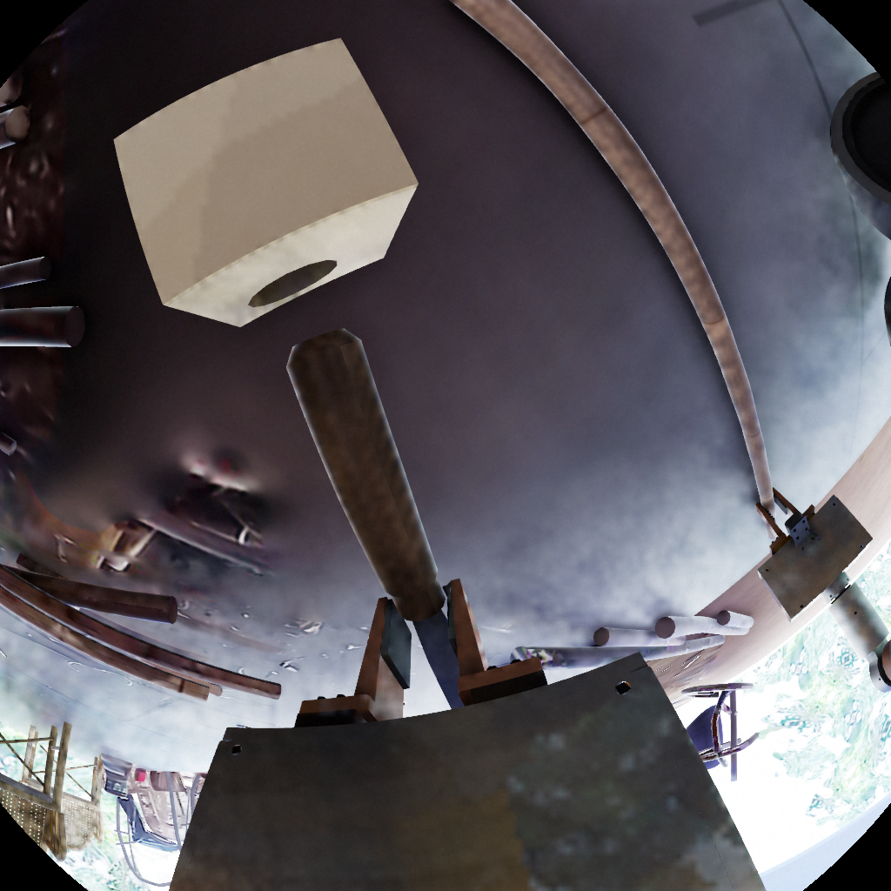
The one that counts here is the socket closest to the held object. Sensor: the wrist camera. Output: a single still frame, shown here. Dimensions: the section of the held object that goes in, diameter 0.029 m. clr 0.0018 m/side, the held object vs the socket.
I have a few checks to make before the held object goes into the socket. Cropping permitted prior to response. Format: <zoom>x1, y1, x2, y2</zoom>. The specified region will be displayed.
<zoom>50, 180, 500, 630</zoom>
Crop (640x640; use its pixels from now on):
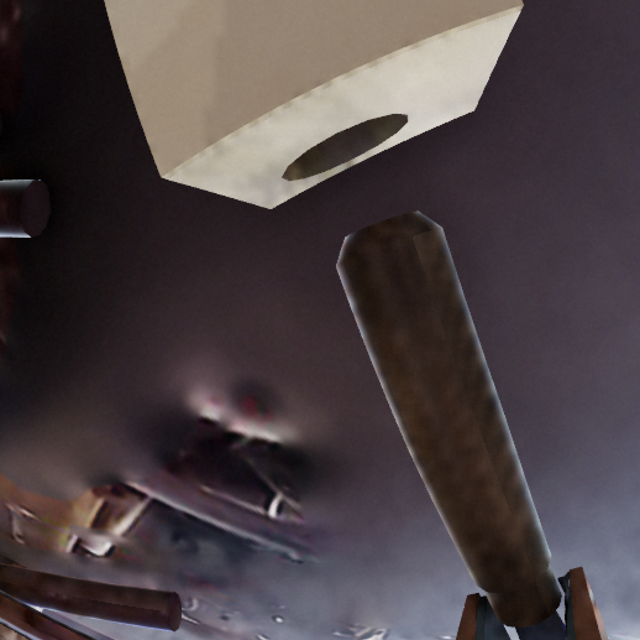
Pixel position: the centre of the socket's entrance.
[345, 147]
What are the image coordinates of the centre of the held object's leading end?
[382, 224]
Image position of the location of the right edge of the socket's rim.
[409, 118]
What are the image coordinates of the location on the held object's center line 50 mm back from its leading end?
[446, 404]
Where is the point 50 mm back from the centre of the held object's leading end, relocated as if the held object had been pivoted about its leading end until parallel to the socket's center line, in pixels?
[466, 395]
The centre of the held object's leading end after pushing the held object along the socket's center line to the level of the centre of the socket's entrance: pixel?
[351, 157]
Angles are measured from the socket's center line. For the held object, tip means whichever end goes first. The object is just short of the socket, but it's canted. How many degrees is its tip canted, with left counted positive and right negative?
-7°
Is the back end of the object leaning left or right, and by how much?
Left, 7°
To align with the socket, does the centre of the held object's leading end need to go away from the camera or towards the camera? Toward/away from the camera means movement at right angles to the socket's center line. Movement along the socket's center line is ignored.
Towards
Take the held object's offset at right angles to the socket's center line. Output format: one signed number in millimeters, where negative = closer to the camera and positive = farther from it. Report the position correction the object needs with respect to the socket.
-12.5
